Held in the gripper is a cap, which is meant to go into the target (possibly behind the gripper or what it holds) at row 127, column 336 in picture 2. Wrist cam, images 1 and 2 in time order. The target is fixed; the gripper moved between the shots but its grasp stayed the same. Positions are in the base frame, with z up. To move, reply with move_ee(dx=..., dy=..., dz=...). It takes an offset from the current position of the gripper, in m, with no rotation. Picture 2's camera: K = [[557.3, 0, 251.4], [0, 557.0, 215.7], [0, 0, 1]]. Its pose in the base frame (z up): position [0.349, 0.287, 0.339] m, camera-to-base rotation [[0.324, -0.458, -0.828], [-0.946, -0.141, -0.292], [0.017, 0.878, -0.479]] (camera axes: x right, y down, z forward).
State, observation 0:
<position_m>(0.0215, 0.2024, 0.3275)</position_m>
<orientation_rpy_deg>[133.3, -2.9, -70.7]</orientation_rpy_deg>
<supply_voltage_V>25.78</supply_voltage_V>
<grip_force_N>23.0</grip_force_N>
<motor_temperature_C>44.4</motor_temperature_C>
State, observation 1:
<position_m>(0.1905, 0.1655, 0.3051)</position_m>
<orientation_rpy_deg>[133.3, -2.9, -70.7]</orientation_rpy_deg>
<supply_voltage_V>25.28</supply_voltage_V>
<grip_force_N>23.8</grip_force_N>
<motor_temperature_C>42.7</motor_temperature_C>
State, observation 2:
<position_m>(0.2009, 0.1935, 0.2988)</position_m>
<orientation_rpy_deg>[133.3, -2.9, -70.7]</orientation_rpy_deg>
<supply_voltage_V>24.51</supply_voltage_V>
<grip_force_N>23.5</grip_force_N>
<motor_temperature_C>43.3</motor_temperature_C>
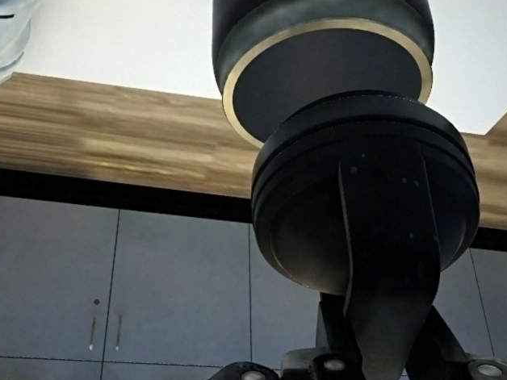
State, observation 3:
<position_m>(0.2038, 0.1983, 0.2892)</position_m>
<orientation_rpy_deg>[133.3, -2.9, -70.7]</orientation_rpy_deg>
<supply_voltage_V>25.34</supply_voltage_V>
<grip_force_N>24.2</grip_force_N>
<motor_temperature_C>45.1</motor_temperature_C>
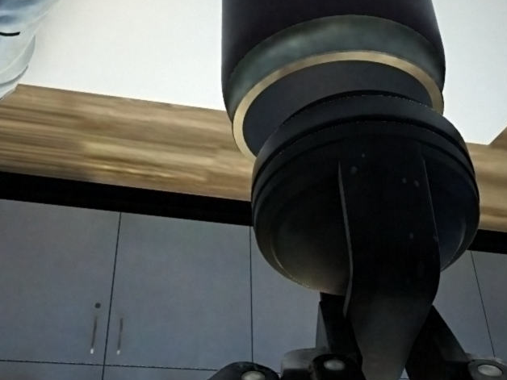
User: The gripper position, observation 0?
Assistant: (0.0215, 0.2024, 0.3275)

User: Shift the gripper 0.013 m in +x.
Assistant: move_ee(dx=0.0130, dy=0.0000, dz=0.0000)
